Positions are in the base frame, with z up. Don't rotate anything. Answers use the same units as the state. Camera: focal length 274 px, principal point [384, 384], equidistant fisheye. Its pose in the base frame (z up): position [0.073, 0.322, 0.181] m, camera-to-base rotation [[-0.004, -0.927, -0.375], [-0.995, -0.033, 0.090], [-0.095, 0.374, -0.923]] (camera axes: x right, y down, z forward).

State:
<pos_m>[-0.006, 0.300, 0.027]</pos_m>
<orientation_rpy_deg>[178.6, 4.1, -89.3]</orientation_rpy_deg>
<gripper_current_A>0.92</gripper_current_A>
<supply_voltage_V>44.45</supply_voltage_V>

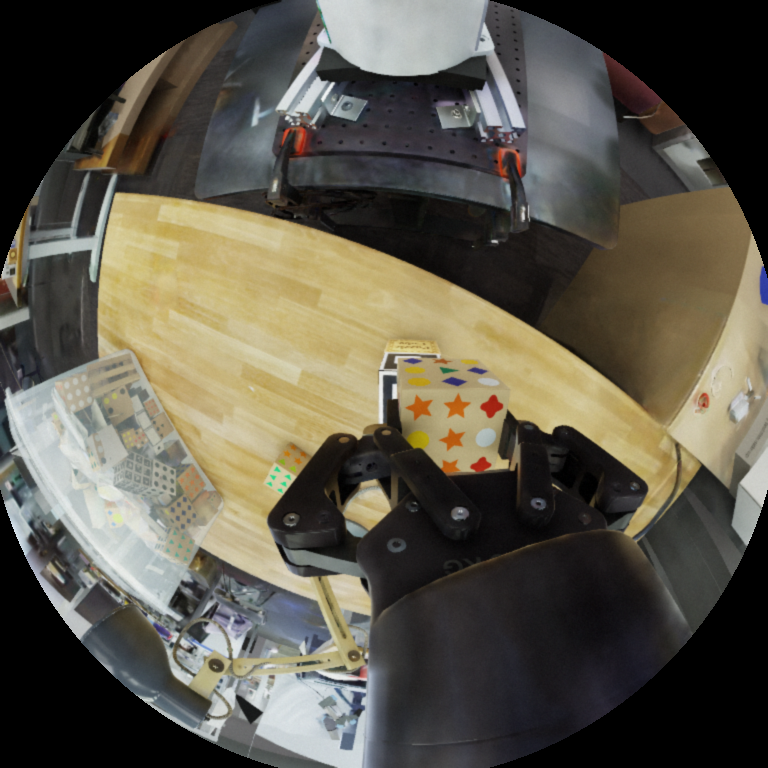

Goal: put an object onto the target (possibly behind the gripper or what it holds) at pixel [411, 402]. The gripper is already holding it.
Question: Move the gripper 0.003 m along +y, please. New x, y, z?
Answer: [-0.006, 0.303, 0.027]
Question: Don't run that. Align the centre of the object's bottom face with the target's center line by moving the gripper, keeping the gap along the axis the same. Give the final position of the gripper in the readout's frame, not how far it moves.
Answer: [-0.026, 0.318, 0.027]
